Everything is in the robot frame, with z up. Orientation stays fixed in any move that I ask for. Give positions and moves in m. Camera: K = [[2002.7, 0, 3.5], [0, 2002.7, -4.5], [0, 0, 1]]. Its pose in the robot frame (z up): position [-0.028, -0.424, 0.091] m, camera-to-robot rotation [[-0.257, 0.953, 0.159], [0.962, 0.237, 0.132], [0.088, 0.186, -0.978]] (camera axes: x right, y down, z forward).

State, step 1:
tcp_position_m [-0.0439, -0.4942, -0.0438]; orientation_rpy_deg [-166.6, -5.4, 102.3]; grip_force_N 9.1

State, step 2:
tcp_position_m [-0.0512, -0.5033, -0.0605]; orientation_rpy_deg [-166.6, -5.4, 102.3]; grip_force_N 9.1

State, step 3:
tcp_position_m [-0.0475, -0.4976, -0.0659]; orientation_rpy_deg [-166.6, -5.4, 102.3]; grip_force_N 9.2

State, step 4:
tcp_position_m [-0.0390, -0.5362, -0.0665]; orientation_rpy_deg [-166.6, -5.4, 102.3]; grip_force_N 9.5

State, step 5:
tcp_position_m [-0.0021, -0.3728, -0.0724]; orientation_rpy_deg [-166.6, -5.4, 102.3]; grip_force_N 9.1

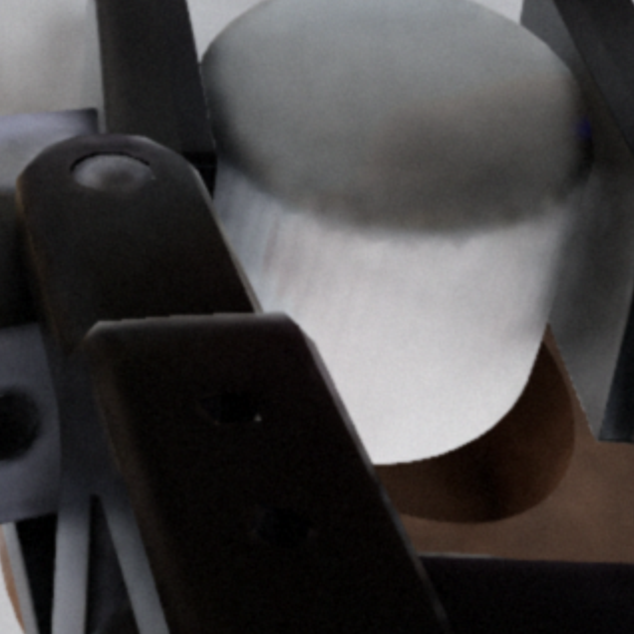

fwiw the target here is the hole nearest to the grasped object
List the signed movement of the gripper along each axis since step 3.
[0.0454, 0.1248, -0.0065]
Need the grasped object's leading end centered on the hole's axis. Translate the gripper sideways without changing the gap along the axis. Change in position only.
[-0.0003, 0.0065, -0.0006]
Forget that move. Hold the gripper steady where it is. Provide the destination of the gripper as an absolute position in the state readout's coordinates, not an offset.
[-0.0021, -0.3728, -0.0724]
